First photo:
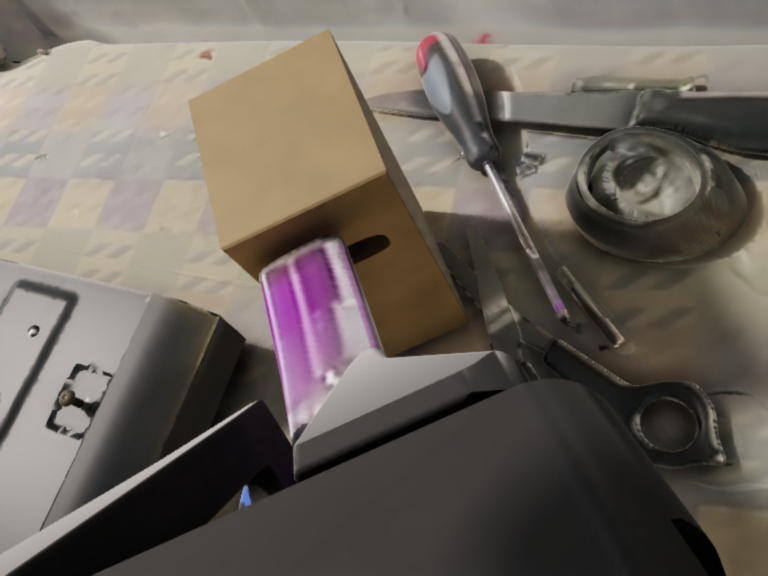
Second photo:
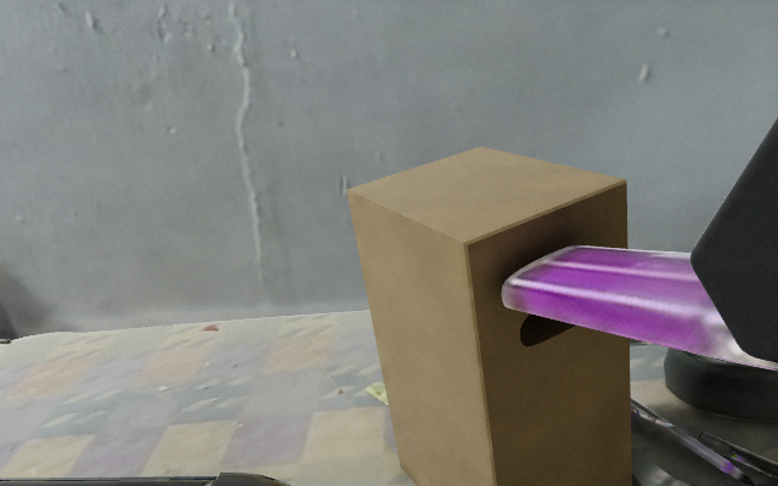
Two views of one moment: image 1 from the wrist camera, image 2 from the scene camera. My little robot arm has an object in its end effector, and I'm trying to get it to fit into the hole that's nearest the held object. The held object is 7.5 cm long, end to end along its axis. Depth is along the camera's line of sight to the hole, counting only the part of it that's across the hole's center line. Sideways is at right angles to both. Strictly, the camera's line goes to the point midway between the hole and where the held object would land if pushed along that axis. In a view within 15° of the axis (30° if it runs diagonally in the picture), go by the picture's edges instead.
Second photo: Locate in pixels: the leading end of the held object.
[543, 275]

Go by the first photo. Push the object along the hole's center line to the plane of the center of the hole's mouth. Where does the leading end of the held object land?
[297, 246]

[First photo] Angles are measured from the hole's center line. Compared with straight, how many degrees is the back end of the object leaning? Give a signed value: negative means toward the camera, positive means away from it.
-12.7°

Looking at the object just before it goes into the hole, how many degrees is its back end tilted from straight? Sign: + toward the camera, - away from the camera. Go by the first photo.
+12.7°

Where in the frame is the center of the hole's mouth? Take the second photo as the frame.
[563, 313]

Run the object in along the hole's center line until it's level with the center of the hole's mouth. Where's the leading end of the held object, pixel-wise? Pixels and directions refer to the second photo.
[531, 269]

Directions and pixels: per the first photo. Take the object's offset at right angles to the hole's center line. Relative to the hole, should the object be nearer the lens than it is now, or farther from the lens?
Farther

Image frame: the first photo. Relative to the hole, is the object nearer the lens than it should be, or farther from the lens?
Nearer

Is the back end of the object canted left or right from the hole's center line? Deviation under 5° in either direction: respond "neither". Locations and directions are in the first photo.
neither

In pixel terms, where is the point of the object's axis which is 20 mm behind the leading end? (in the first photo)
[315, 315]

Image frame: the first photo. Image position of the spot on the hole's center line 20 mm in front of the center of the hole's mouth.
[367, 321]

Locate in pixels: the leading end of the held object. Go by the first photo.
[300, 257]

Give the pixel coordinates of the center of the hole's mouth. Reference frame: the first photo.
[346, 257]

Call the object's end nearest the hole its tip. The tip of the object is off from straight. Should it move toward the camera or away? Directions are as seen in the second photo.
toward

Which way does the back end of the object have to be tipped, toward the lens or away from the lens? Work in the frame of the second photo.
Away from the lens
